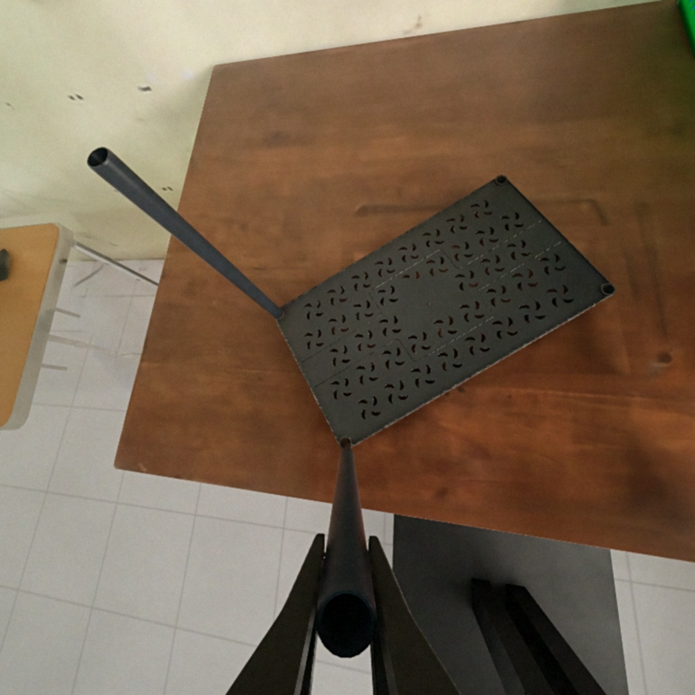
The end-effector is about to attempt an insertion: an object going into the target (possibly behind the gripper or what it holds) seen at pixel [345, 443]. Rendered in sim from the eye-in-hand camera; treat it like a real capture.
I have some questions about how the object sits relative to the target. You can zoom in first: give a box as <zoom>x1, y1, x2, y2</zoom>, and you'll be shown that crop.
<zoom>300, 390, 400, 490</zoom>
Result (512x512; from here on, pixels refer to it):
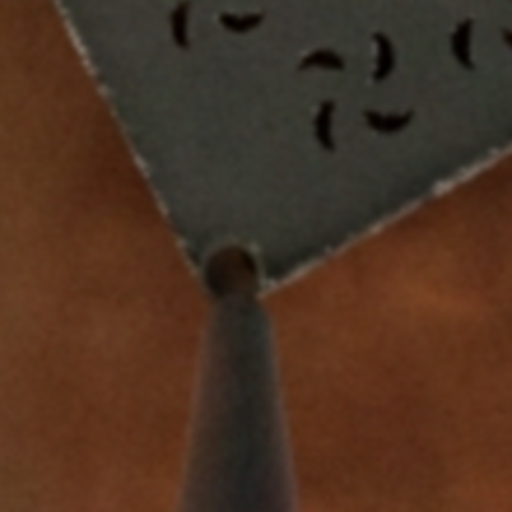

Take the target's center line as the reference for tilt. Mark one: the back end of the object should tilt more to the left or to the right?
left

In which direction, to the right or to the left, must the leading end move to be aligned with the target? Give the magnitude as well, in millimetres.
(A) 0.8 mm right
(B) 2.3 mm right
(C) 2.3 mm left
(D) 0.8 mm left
C

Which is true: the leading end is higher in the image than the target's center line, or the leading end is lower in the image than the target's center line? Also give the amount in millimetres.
lower, 10.2 mm

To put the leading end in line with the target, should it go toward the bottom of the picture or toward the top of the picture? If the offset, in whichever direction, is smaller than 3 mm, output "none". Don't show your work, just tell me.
up

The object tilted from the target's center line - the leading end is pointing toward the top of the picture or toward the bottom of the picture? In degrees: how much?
up, 1°

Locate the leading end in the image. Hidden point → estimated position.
[237, 319]

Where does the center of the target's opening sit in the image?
[230, 272]

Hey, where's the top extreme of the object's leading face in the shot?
[237, 291]

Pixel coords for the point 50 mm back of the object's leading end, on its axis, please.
[237, 358]

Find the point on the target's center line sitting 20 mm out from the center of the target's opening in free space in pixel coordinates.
[215, 281]

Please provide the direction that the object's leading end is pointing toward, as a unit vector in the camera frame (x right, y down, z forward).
[0.00, 0.21, 0.98]

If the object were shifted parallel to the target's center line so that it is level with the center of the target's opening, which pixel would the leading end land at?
[239, 317]
